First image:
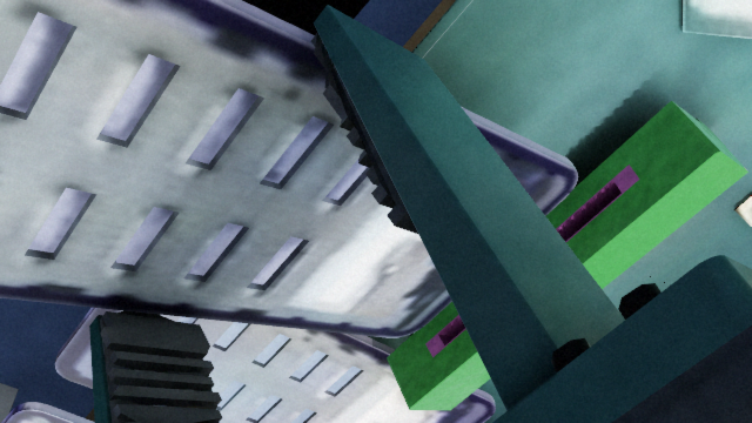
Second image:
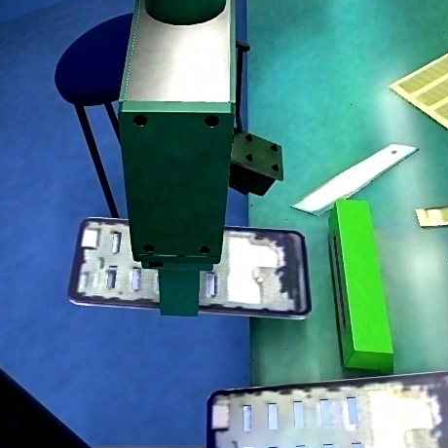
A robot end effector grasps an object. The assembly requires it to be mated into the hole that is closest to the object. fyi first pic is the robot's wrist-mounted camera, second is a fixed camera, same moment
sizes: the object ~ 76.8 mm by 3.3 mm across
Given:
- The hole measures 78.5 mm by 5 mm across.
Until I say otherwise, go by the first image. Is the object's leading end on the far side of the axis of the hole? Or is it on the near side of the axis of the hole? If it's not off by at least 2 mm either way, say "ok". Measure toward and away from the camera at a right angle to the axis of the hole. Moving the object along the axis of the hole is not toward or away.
near side
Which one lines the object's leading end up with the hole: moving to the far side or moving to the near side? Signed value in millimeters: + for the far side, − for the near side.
2.9
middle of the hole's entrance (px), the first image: (522, 269)
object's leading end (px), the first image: (490, 260)
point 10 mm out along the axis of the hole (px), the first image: (504, 264)
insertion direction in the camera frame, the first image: [0.70, 0.20, 0.69]
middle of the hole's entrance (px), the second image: (339, 279)
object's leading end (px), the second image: (308, 273)
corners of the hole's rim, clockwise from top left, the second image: (335, 235), (346, 325), (343, 329), (333, 239)
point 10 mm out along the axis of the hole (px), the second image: (324, 278)
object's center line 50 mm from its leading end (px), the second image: (236, 268)
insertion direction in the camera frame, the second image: [1.00, 0.08, -0.03]
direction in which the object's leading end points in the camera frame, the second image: [1.00, 0.07, -0.03]
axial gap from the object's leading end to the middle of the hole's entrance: 21.5 mm
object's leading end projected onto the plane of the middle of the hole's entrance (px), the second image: (340, 275)
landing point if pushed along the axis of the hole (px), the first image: (530, 270)
